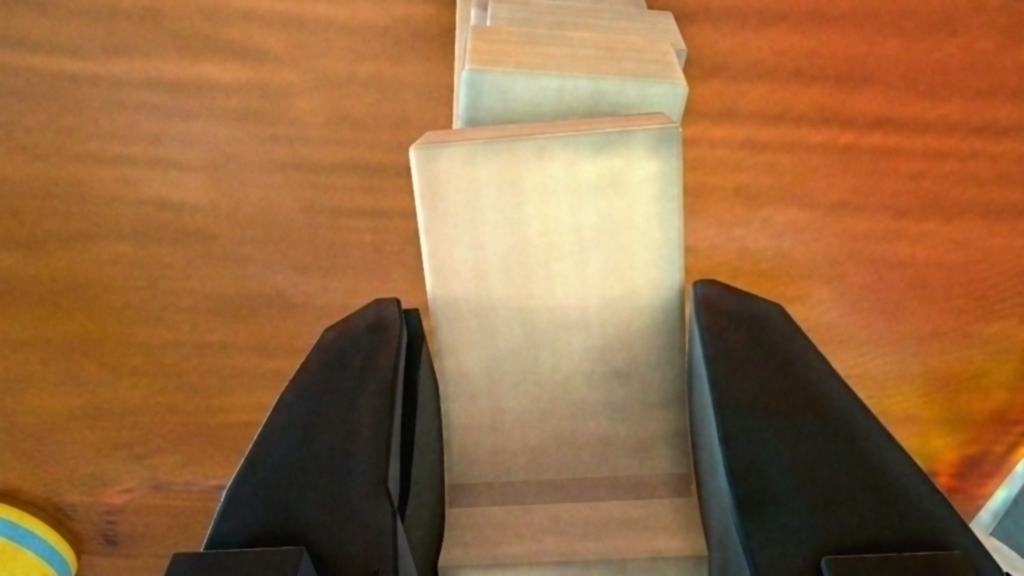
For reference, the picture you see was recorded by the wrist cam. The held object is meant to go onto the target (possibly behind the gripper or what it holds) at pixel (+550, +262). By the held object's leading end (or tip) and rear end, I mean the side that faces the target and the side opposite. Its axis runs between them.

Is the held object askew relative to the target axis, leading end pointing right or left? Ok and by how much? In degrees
1 degree right
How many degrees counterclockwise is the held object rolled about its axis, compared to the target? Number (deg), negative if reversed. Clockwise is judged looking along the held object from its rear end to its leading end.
10
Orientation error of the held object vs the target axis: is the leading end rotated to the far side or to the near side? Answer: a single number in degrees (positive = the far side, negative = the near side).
22
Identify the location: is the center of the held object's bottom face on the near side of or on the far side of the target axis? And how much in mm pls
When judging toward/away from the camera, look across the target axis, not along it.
0.2 mm to the near side
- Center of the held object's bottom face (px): (560, 344)
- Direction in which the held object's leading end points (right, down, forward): [0.05, -0.32, 0.95]
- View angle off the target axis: 39 degrees
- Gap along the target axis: 18.0 mm
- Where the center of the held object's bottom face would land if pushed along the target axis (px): (555, 260)
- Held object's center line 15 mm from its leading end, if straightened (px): (565, 432)
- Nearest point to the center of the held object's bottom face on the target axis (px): (554, 345)
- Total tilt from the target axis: 23 degrees
